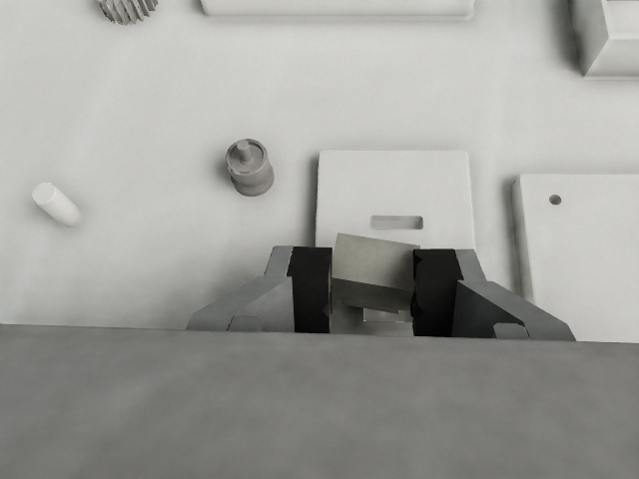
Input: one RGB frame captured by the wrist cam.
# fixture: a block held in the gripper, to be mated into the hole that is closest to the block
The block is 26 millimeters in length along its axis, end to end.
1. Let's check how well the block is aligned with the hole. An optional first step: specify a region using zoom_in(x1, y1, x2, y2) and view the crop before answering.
zoom_in(260, 200, 480, 420)
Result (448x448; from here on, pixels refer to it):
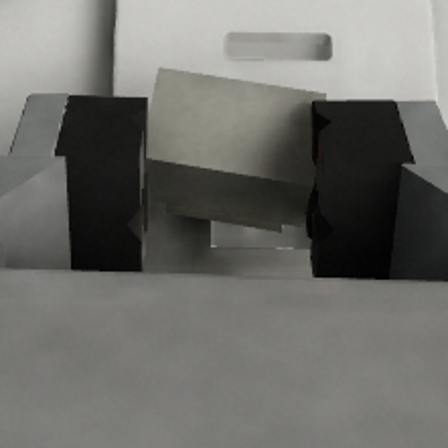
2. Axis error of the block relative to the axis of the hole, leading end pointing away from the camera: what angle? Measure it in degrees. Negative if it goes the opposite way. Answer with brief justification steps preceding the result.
Leading end at [227, 195]
20 mm back along its center line: [232, 144]
If it were straight, that would be at [235, 152]
The difference has a component of 7.1 px away from the camera
At about 7.5 px/mm, that's 7.1 / 7.5 = 0.9 mm
Its upper end leans asin(0.9 / 20) = 3° that way, so its leading end points towards the camera
Final answer: -3
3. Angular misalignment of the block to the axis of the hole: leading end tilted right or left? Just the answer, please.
right
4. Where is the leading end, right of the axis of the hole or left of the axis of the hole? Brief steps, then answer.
Leading end at [227, 195], hole at [274, 213]
Gap along the axis ≈ 4.4 mm
Pushed straight in, it lands at [226, 204]
Its miss has a component of 49.5 px left
Scale that way ≈ 6.89 px/mm
Offset = 49.5 / 6.89 = 7.2 mm
Final answer: left
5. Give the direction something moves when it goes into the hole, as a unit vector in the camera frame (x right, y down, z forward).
[0.04, 0.37, 0.93]
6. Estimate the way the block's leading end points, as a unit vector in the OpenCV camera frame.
[0.06, 0.42, 0.90]
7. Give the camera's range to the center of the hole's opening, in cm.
16.2 cm
